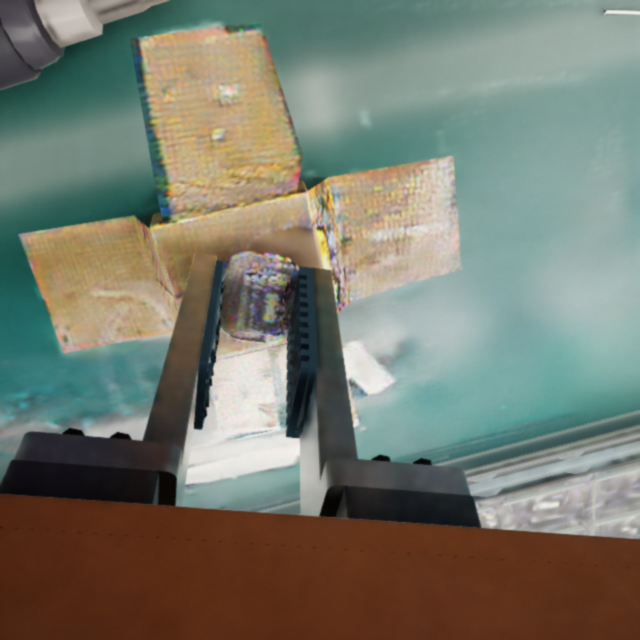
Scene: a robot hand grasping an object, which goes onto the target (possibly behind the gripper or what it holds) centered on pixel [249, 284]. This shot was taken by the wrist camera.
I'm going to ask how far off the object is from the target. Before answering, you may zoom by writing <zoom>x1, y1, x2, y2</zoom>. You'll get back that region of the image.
<zoom>80, 100, 430, 450</zoom>
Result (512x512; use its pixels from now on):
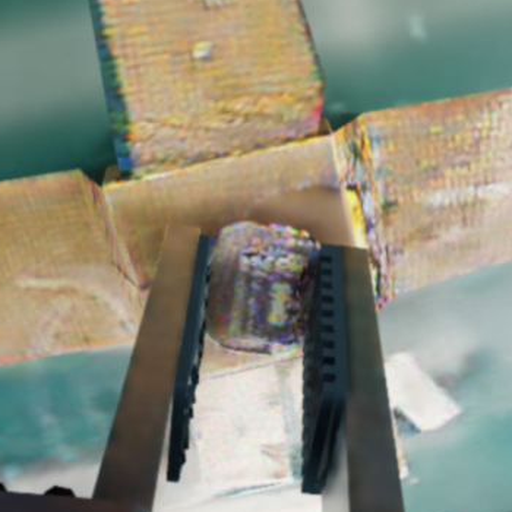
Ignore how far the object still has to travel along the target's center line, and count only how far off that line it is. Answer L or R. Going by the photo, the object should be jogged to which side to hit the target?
L
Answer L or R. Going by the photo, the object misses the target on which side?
R
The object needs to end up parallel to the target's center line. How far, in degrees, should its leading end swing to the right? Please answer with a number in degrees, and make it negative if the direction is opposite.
-5.0
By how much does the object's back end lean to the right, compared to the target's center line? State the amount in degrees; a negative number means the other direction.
-5.0
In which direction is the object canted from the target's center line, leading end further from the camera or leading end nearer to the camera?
nearer
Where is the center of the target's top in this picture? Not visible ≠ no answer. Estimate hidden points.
[247, 269]
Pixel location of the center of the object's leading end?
[262, 290]
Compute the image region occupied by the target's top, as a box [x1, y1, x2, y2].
[97, 130, 377, 391]
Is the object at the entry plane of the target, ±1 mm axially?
no
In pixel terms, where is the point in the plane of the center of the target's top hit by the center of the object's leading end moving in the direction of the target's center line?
[259, 267]
